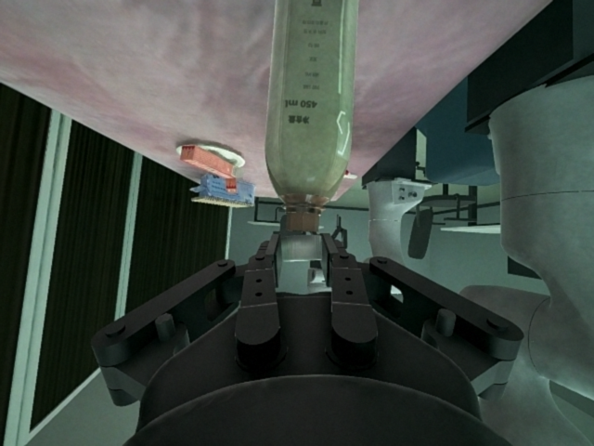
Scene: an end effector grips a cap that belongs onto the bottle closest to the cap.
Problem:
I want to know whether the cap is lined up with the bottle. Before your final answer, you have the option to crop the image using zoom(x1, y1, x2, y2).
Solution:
zoom(250, 190, 350, 290)
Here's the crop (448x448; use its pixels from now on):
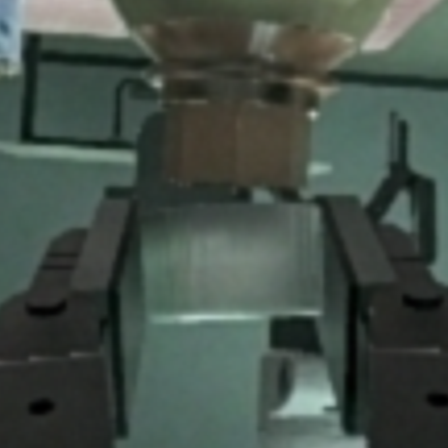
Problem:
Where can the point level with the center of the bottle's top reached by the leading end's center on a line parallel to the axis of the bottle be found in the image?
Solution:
(232, 185)
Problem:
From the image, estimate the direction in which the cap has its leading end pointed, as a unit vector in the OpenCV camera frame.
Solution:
[-0.04, -0.98, 0.18]
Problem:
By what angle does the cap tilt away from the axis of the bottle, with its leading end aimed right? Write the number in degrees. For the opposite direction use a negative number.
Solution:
-6
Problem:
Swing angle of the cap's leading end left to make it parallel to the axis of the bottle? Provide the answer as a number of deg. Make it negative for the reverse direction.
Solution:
-6
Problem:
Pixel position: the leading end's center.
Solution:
(230, 213)
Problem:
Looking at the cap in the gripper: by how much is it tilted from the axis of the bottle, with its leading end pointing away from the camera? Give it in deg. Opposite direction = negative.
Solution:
7
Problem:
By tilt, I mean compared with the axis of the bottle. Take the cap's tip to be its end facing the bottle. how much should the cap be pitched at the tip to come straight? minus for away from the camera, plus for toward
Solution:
+7°
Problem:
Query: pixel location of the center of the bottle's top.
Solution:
(234, 186)
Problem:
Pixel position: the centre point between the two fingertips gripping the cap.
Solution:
(230, 267)
